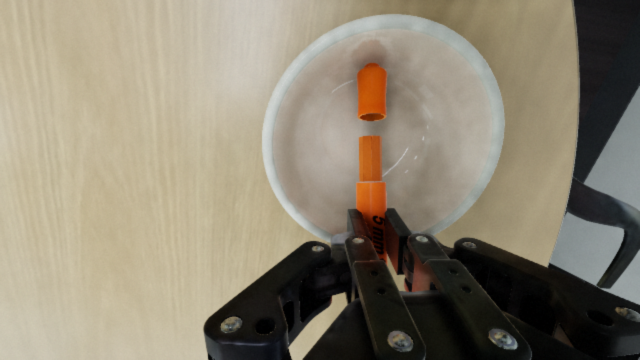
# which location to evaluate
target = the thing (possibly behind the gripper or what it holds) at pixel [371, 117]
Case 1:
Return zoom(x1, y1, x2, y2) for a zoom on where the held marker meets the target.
zoom(300, 80, 440, 220)
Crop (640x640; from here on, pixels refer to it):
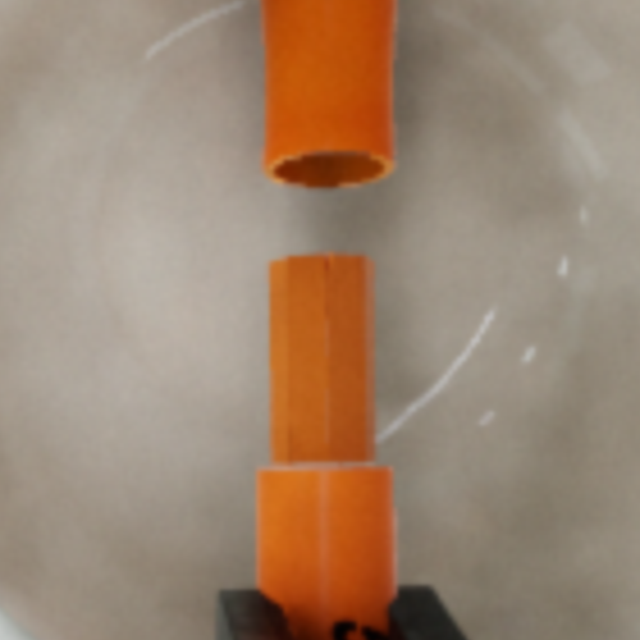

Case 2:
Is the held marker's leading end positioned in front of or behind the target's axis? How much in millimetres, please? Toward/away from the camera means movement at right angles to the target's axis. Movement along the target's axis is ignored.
in front, 4.9 mm

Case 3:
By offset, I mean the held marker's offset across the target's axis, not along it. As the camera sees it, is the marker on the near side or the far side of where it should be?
the near side

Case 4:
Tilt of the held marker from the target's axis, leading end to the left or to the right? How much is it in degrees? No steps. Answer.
left, 1°

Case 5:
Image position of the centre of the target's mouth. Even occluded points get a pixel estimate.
[328, 170]

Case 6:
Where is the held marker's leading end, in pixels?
[320, 261]

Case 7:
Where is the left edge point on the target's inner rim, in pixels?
[272, 172]

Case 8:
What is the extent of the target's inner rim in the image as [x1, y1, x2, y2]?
[273, 153, 385, 186]

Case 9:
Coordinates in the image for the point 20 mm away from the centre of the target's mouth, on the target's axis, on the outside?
[328, 316]

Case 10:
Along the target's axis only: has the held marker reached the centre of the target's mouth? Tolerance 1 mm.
no

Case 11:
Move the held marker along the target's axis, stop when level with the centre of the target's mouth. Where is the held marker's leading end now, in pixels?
[321, 159]
